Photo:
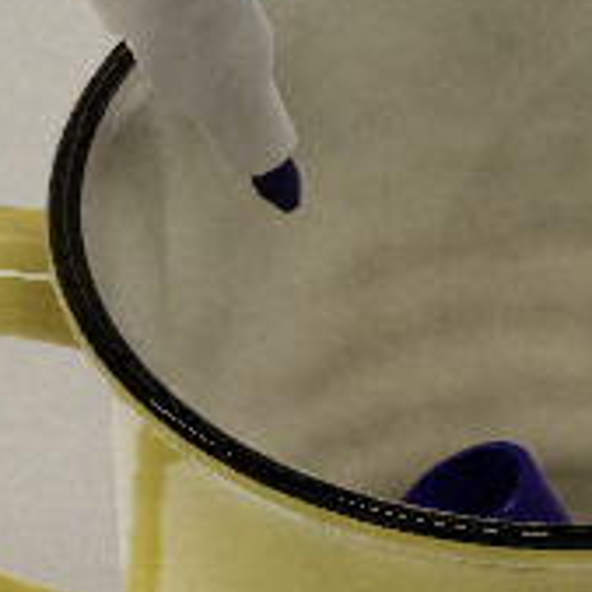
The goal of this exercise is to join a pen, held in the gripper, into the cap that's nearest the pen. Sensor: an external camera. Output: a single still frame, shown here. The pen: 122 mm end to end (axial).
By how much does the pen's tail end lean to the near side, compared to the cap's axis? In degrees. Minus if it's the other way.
8

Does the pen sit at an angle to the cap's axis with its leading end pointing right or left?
left

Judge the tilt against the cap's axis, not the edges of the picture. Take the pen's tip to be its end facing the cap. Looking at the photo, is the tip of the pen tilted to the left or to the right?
To the left.

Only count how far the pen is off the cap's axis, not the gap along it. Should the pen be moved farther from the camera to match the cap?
No
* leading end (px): (292, 209)
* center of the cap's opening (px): (460, 494)
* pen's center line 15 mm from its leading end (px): (230, 92)
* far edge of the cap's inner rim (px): (442, 466)
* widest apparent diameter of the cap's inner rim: 135 px
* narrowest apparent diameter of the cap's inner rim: 67 px
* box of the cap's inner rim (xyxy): [401, 448, 520, 541]
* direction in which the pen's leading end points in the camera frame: [0.38, 0.68, 0.62]
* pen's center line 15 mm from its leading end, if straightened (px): (213, 88)
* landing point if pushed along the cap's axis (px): (467, 473)
